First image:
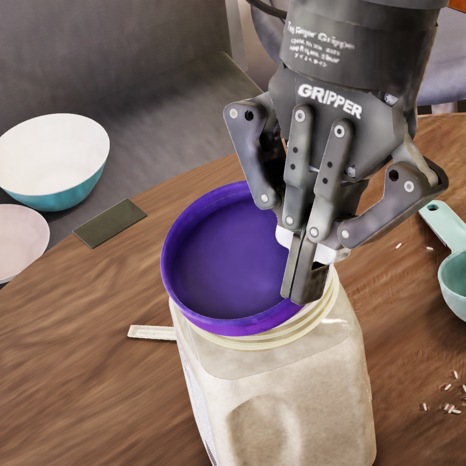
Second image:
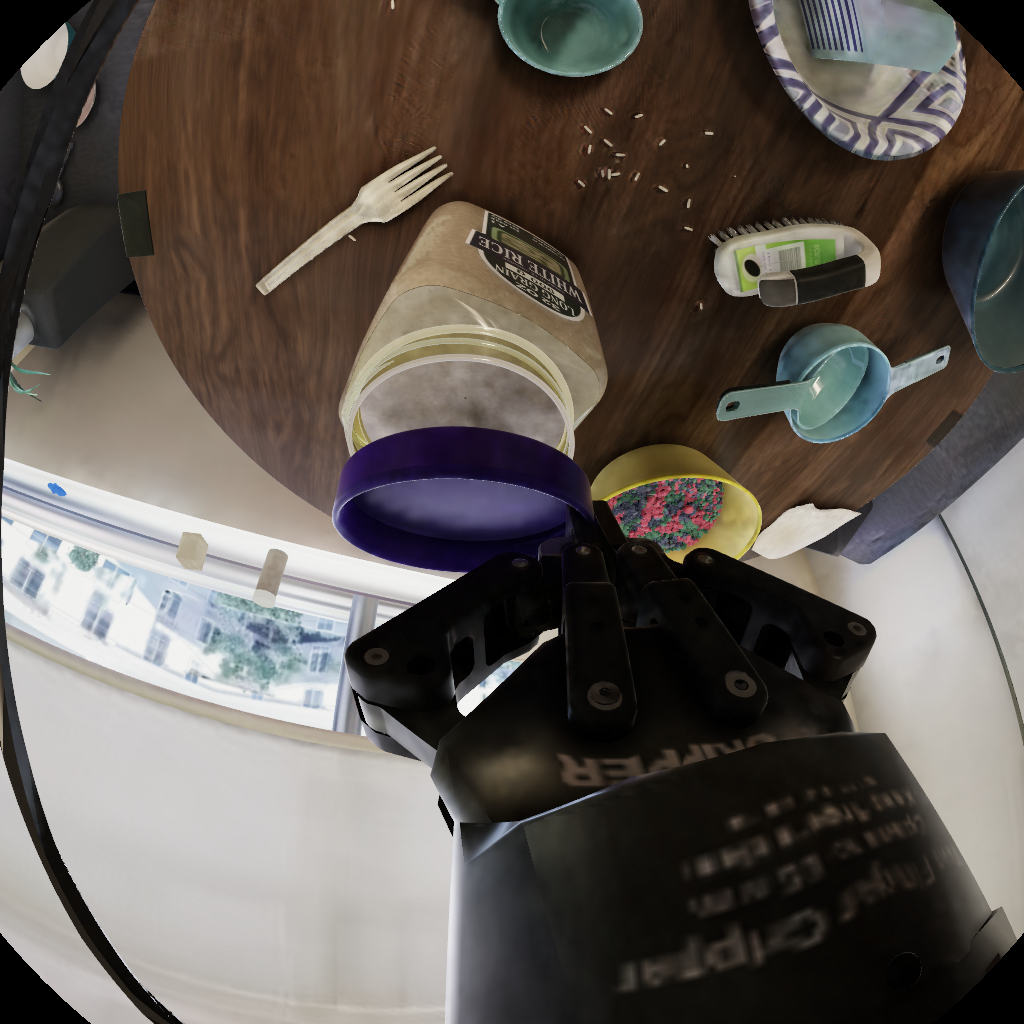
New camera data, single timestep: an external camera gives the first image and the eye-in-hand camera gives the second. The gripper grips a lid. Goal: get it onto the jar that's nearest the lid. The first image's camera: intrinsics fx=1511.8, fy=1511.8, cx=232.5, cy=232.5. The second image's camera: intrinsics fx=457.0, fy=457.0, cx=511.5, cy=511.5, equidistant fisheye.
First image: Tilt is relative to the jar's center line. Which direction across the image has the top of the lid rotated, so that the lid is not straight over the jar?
Left
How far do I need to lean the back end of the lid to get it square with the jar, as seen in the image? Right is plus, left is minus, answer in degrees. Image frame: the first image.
10°
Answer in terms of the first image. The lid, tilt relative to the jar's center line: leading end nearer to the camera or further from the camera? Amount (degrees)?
10° further
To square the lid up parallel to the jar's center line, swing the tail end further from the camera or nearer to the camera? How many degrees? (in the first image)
10° further
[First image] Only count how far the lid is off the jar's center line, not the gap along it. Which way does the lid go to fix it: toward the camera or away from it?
Away from the camera, 7.8 mm.
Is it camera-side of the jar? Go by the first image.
Yes.
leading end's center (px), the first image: (248, 265)
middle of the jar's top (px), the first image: (256, 272)
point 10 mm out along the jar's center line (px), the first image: (253, 259)
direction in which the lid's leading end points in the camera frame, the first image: [0.29, 0.55, 0.78]
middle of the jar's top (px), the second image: (458, 452)
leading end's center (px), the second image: (465, 494)
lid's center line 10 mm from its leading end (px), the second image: (464, 519)
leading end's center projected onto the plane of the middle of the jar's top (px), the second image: (468, 467)
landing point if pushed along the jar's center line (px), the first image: (251, 282)
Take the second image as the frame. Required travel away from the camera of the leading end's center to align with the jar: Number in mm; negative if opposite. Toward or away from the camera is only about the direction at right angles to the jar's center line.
-7.6
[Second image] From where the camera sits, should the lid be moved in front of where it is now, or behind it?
in front
